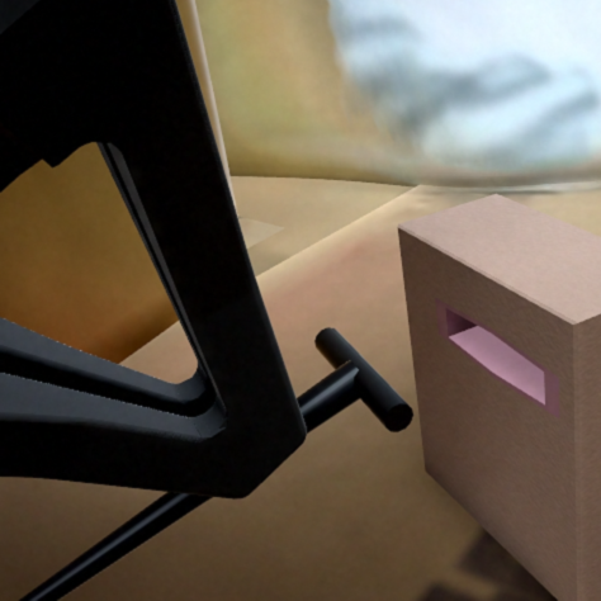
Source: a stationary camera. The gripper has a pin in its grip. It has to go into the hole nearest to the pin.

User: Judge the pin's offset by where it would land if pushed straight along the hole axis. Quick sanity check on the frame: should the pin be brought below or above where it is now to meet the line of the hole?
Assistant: Below

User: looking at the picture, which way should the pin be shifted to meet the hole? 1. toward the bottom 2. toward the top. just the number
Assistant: 1

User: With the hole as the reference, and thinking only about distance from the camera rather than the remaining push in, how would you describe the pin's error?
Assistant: Closer to the camera than the target

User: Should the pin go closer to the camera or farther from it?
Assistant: Farther

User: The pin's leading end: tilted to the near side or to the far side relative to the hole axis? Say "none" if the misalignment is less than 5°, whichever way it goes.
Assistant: near side

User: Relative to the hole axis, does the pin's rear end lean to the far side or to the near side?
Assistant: far side

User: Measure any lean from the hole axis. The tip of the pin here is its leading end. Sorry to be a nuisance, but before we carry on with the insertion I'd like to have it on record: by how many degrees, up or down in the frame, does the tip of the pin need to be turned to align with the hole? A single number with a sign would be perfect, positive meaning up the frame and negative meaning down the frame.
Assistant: -14°

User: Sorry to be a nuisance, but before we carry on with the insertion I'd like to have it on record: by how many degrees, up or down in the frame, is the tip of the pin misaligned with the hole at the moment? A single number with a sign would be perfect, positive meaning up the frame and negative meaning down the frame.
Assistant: +14°
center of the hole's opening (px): [491, 352]
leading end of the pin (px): [372, 367]
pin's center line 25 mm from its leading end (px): [240, 459]
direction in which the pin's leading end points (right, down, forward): [0.81, -0.55, 0.20]
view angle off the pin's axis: 83°
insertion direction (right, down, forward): [0.86, -0.30, 0.41]
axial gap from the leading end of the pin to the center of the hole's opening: 25.4 mm
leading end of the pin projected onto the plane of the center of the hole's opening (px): [501, 317]
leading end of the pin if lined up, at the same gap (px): [368, 402]
